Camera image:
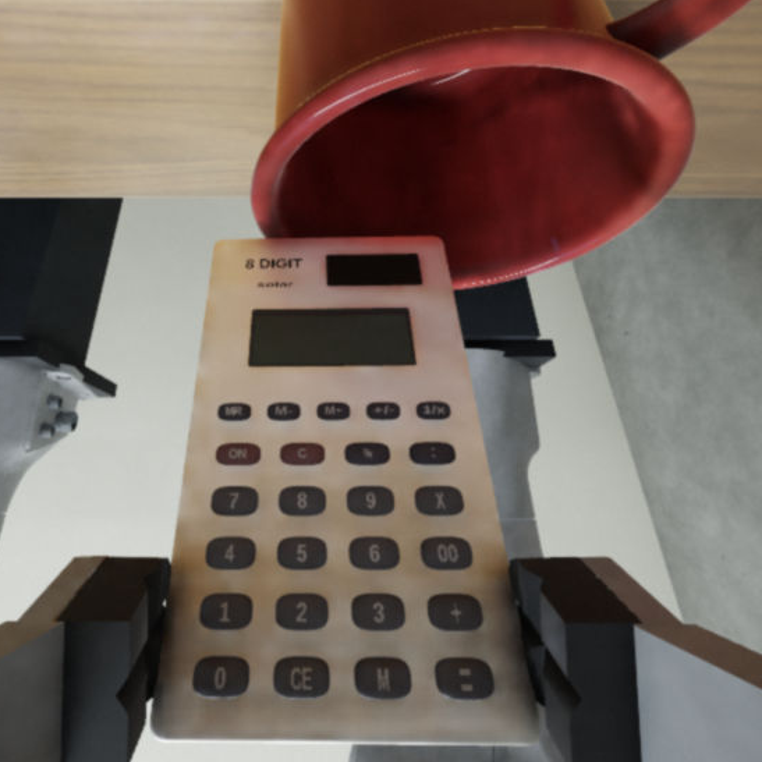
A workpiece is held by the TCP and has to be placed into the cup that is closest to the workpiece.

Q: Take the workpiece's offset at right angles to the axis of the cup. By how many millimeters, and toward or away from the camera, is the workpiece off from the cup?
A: 5.7 mm away from the camera.
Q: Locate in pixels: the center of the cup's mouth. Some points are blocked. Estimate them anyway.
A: (450, 216)
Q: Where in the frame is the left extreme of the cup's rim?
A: (274, 233)
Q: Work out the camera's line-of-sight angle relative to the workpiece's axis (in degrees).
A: 54.4
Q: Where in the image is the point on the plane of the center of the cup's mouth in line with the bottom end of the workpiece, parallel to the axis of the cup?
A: (329, 239)
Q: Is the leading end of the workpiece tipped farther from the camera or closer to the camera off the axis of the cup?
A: farther
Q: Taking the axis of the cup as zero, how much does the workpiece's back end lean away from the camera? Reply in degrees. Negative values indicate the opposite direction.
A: -6.3
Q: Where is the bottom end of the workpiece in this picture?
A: (329, 242)
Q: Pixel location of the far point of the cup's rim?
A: (441, 288)
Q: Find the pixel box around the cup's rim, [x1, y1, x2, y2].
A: [269, 67, 671, 288]
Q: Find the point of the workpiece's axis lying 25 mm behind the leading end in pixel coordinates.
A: (330, 335)
